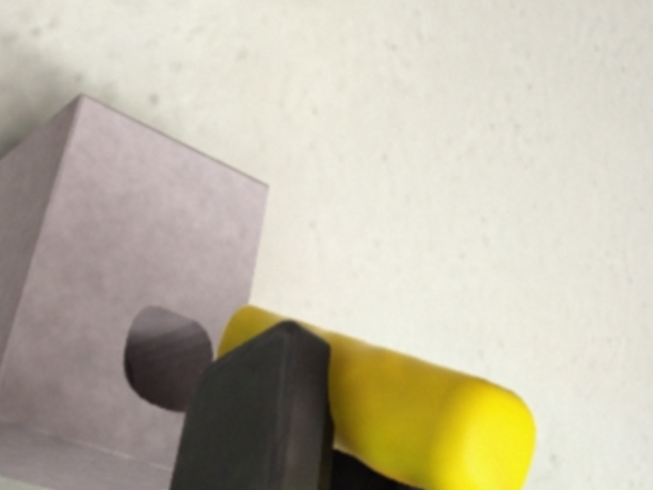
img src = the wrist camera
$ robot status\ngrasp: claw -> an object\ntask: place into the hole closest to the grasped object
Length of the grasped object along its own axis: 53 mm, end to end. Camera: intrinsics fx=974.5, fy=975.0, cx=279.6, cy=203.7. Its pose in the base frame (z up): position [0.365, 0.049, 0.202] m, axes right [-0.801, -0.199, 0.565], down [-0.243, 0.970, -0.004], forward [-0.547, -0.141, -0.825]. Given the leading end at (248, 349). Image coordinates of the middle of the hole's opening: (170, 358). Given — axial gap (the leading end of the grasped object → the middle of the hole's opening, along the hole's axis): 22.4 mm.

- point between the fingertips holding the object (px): (308, 391)
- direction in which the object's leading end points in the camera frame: [-0.49, -0.06, 0.87]
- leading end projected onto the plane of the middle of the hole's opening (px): (168, 374)
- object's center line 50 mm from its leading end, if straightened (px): (522, 266)

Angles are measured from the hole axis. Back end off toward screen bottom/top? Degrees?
Toward screen bottom, 18°

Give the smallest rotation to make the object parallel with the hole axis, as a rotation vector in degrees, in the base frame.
[22, -4, -1]

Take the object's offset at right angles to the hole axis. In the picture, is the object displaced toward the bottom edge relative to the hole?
Yes

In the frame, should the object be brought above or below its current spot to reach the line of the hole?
Above

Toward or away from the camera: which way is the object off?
Toward the camera

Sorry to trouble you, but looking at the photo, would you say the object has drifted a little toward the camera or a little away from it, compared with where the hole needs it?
toward

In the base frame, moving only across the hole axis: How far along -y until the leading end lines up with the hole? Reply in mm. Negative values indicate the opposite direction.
3

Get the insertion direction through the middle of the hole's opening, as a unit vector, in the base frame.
[0.00, 0.29, -0.96]

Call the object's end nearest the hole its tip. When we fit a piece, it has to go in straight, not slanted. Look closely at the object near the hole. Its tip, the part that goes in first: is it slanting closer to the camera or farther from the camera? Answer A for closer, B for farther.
B

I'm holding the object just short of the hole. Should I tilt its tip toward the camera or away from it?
Toward the camera.
